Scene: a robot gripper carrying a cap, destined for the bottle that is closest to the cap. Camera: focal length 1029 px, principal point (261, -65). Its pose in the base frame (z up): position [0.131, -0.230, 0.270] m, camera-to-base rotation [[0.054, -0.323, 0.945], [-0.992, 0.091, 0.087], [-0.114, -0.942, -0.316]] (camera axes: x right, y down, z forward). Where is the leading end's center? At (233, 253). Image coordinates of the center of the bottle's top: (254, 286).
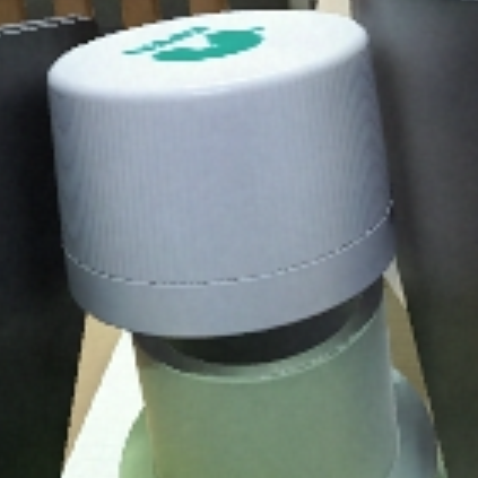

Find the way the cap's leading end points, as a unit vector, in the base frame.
[-0.19, -0.01, -0.98]
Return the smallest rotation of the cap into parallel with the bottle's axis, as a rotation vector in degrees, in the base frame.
[1, -11, 0]
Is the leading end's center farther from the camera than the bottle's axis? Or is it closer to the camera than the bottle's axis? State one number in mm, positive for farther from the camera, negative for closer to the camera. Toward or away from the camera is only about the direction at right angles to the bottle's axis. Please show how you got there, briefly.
Leading end at (233, 253), bottle at (254, 286)
Gap along the axis ≈ 5.1 mm
Pushed straight on, it lands at (240, 298)
Its miss has a component of 10.2 px closer to the camera
Scale that way ≈ 6.59 px/mm
Offset = 10.2 / 6.59 = 1.5 mm
So: -1.5
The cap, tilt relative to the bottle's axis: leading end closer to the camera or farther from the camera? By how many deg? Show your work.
If it were straight, the cap would be seen about 55° from end-on
It's seen about 66° from end-on
Its top leans 66 - 55 = 11° farther from the camera, so its leading end points closer to the camera
So: Closer, 11°
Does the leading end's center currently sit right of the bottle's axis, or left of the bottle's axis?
Left
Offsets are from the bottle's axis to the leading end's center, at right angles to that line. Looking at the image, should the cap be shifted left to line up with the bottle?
No
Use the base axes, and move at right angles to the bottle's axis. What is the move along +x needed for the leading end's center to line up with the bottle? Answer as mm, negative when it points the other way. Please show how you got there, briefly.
Move right ≈ 1.5 mm, along [0.16, -0.99, 0.00]
Move farther from the camera ≈ 1.5 mm, along [0.99, 0.16, 0.00]
x: 1.5 × 0.16 + 1.5 × 0.99 = 1.7 mm
So: +1.7
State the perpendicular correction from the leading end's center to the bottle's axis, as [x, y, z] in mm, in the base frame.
[1.8, -1.3, 0.0]
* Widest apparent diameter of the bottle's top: 261 px
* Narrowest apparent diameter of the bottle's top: 166 px
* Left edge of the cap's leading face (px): (70, 277)
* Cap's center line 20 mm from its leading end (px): (208, 49)
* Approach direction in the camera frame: [0.11, 0.94, 0.32]
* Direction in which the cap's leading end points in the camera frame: [0.12, 0.99, 0.12]
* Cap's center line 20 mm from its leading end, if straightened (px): (206, 63)
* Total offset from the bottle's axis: 2.2 mm
